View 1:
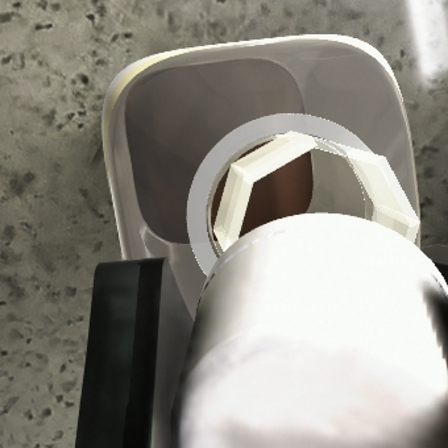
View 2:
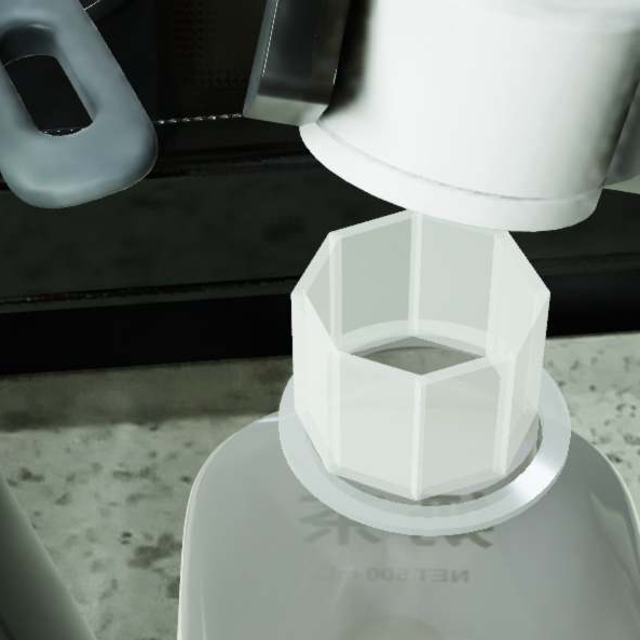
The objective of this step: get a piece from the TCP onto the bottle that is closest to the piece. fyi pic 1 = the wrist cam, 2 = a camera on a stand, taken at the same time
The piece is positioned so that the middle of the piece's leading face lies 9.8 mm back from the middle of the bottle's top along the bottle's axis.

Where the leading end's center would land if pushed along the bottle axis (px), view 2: [443, 232]
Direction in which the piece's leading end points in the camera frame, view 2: [-0.14, 0.84, 0.53]
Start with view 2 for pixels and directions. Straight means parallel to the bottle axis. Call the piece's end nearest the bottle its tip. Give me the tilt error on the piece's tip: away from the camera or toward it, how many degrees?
Toward the camera, 18°
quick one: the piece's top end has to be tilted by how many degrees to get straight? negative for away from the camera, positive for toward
+18°
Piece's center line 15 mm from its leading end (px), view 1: [323, 402]
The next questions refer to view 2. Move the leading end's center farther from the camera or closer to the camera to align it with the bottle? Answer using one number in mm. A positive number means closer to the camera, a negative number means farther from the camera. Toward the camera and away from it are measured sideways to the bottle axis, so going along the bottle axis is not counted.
9
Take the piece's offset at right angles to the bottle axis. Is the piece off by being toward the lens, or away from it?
Away from the lens, 9 mm.
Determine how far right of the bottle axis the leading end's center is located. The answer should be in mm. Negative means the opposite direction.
2
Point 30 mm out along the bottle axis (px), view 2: [422, 66]
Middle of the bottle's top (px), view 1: [325, 237]
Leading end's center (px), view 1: [327, 324]
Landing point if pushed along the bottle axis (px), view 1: [312, 306]
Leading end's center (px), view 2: [445, 164]
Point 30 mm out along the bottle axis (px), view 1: [386, 284]
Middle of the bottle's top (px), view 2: [417, 291]
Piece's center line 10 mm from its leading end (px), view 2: [473, 76]
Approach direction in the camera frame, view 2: [0.16, 0.67, 0.72]
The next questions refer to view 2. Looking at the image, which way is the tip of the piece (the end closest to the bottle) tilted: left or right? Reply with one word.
left
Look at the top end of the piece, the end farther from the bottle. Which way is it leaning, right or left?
Right
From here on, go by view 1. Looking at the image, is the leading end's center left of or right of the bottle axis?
Left
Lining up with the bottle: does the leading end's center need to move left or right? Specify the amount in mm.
2 mm right
